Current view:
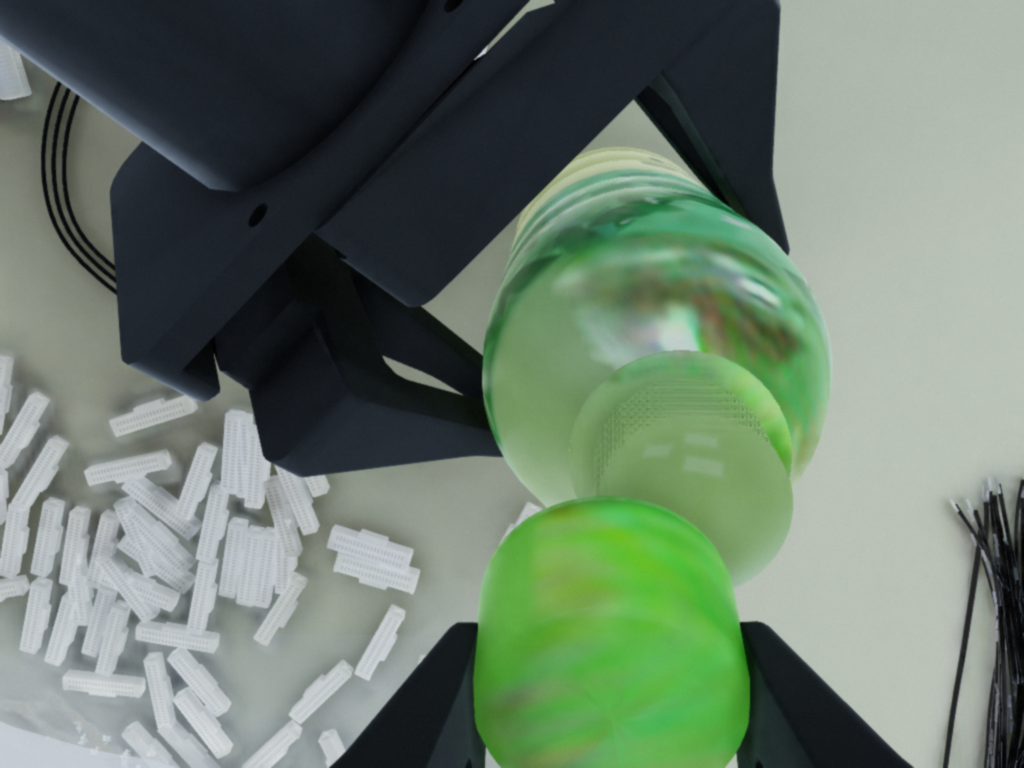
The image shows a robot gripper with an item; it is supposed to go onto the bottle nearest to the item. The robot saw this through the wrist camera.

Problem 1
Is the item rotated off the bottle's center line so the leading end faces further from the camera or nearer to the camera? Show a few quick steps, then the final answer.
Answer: Leading end at [605, 598]
10 mm back along its center line: [607, 656]
If it were straight, that would be at [608, 641]
The difference has a component of 15.9 px further from the camera
At about 8.04 px/mm, that's 15.9 / 8.04 = 2.0 mm
Its rear end leans asin(2.0 / 10) = 12° that way, so its leading end points nearer to the camera
Answer: Nearer
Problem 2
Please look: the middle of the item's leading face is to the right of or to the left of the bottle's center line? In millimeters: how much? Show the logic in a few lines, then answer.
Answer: Leading end at [605, 598], bottle at [694, 509]
Gap along the axis ≈ 7.2 mm
Pushed straight on, it lands at [603, 570]
Its miss has a component of 99.8 px to the left
Scale that way ≈ 8.01 px/mm
Offset = 99.8 / 8.01 = 12.5 mm
Answer: 12.5 mm left
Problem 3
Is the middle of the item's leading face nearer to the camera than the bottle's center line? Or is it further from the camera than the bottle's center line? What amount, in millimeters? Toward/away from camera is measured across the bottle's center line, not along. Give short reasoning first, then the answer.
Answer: Leading end at [605, 598], bottle at [694, 509]
Gap along the axis ≈ 7.2 mm
Pushed straight on, it lands at [603, 570]
Its miss has a component of 48.2 px further from the camera
Scale that way ≈ 7.32 px/mm
Offset = 48.2 / 7.32 = 6.6 mm
Answer: 6.6 mm further
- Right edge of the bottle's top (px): [794, 494]
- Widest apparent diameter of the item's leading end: 250 px
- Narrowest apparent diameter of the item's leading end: 196 px
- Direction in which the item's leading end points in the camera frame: [0.05, -0.46, 0.88]
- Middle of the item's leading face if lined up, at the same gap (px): [701, 533]
